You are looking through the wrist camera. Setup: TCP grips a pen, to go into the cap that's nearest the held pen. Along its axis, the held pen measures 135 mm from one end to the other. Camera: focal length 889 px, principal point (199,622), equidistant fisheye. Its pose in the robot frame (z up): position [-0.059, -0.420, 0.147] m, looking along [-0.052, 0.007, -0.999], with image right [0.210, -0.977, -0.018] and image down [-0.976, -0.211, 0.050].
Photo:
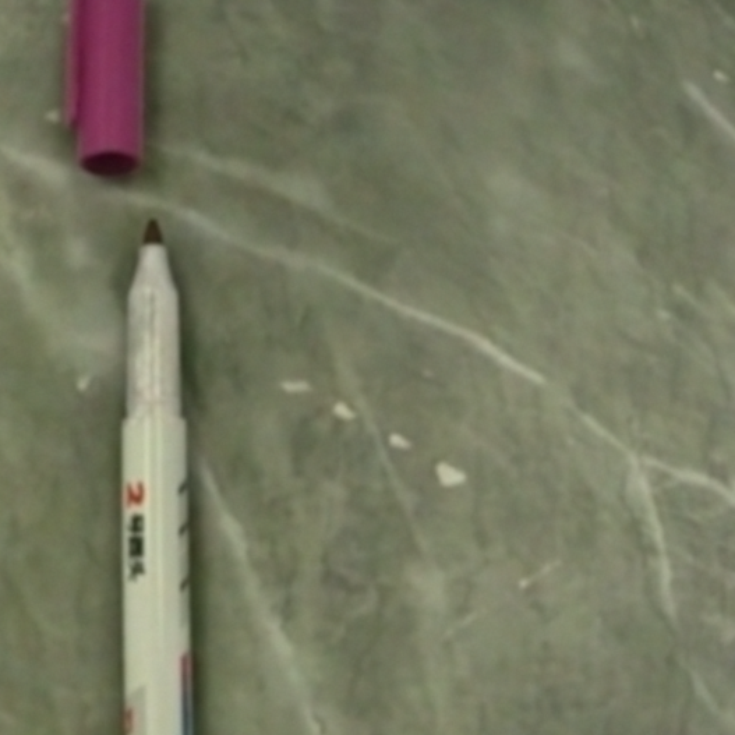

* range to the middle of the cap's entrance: 15.8 cm
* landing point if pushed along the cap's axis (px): (151,162)
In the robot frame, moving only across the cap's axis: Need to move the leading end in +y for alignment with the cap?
yes
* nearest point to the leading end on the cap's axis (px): (109,220)
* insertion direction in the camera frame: [-0.03, -1.00, -0.05]
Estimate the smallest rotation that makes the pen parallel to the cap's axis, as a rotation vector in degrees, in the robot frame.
[0, 0, 1]
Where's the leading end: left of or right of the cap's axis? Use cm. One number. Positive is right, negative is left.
0.72
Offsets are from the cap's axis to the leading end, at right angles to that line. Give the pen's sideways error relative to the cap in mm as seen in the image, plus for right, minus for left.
+7.2 mm
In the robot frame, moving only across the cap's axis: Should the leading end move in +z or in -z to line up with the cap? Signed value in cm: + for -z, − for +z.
-0.03
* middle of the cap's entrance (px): (109,164)
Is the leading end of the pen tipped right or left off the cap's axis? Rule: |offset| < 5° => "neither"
neither
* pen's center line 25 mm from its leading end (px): (153,360)
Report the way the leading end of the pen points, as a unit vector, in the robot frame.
[0.97, 0.22, 0.01]
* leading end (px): (152,218)
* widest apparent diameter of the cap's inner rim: 55 px
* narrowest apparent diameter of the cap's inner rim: 23 px
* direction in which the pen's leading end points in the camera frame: [-0.01, -1.00, -0.06]
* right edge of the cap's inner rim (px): (137,163)
